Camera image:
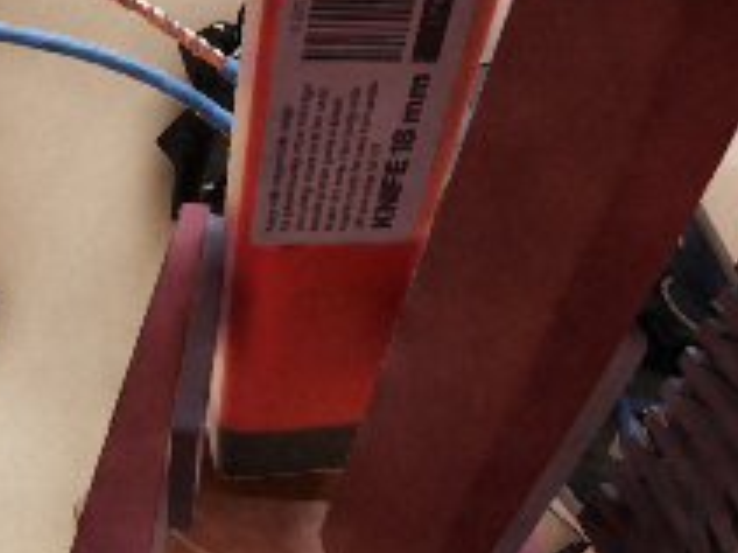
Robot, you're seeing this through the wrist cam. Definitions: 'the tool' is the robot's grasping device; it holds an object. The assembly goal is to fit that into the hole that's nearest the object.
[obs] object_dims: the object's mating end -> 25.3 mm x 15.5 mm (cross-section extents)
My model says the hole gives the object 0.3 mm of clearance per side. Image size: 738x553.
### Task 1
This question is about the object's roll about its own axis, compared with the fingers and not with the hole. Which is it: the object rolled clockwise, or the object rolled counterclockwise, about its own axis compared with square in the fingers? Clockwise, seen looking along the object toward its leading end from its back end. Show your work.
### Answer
Across its leading end, its midline runs from x=212, y=448 to x=349, y=437
Square in the fingers, that would run from x=211, y=435 to x=350, y=450
So it's rolled about 13° counterclockwise
So: Counterclockwise

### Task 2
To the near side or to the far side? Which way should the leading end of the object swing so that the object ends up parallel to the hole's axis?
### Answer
Near side

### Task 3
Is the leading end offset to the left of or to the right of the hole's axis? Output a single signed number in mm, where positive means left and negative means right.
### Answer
0.8

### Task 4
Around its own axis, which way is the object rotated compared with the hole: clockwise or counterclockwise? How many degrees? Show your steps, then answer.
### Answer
Across its leading end, its midline runs from x=212, y=448 to x=349, y=437
Matched to the hole, that would run from x=211, y=447 to x=349, y=439
So it's rolled about 2° counterclockwise
So: Counterclockwise, 2°

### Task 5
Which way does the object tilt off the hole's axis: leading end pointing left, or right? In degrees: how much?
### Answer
Right, 6°

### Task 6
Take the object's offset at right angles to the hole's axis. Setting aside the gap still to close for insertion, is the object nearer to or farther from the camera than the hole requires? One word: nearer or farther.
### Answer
farther

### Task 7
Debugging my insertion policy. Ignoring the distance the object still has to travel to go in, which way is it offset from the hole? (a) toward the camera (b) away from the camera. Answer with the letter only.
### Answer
b

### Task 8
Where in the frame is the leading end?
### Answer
x=281, y=443

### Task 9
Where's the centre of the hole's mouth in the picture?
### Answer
x=277, y=464

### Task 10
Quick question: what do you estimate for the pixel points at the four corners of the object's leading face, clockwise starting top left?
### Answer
x=206, y=414, x=340, y=404, x=358, y=472, x=217, y=484

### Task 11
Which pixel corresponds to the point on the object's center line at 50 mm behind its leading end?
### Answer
x=323, y=232

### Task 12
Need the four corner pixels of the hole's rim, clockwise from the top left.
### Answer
x=198, y=425, x=336, y=437, x=357, y=503, x=211, y=495

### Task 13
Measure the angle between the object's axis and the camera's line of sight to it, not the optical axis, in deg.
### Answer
34°

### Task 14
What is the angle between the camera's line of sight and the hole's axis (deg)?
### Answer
47°

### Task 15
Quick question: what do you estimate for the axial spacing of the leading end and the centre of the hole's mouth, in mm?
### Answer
3.6 mm

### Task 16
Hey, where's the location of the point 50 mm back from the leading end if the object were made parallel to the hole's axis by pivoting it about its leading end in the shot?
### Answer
x=380, y=197

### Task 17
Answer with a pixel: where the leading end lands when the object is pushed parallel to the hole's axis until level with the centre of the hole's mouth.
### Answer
x=275, y=457
